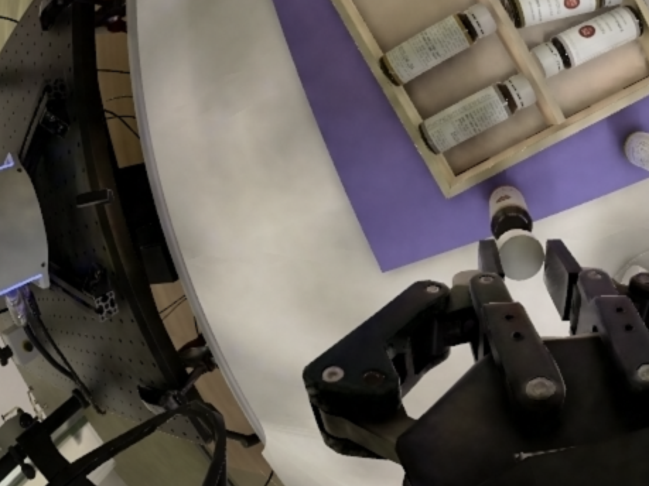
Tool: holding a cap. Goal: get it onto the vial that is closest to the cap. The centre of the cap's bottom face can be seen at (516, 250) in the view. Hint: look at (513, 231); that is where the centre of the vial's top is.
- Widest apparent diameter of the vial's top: 34 px
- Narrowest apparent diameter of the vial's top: 31 px
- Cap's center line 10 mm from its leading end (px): (519, 256)
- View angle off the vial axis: 19.3°
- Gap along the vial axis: 27.5 mm
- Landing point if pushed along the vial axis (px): (512, 231)
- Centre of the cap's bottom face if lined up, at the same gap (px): (516, 250)

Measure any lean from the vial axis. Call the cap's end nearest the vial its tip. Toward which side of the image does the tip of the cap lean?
Left

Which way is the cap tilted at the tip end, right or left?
Left
